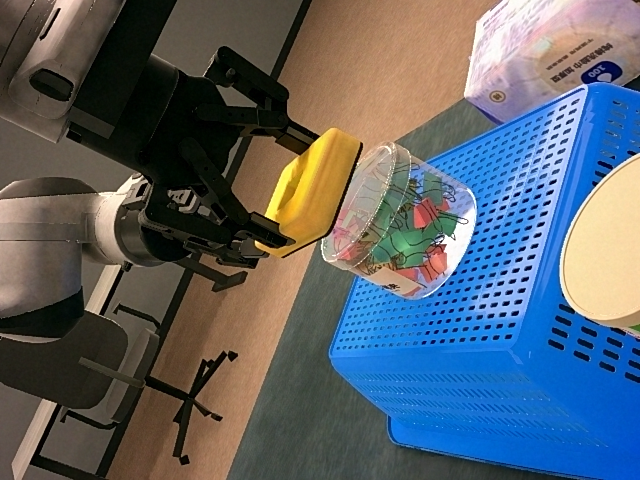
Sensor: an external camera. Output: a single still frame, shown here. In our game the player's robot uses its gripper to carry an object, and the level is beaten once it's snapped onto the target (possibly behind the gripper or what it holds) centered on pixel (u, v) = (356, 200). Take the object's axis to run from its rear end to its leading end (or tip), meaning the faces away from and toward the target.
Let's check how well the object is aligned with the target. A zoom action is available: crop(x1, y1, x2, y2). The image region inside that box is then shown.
crop(190, 100, 440, 350)
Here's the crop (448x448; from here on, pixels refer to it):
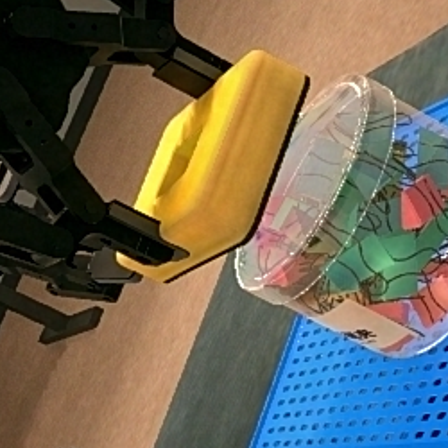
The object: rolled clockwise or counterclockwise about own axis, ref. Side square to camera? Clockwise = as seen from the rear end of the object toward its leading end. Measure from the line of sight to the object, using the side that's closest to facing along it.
Counterclockwise
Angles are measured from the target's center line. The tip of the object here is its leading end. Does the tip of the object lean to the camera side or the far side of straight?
It leans to the camera side, by 2.7°.
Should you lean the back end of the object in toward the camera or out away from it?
toward
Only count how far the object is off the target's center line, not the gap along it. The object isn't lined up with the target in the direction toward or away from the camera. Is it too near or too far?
Too far
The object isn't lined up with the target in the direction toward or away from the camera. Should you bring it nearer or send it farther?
Nearer
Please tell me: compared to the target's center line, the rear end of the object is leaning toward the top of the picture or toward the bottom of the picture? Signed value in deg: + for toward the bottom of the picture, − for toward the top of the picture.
1.7
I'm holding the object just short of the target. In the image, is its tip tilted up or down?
Up
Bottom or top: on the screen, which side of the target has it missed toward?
bottom
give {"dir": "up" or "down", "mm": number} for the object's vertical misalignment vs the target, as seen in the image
{"dir": "down", "mm": 14.7}
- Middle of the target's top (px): [299, 180]
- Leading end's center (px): [233, 187]
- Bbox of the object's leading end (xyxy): [162, 71, 316, 287]
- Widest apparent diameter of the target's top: 246 px
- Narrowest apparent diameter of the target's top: 78 px
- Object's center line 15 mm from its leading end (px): [201, 171]
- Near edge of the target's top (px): [337, 198]
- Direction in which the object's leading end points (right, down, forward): [0.88, 0.41, 0.25]
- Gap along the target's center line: 0.0194 m
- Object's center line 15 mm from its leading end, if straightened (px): [202, 170]
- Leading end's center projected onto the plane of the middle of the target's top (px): [274, 208]
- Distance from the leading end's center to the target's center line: 0.0190 m
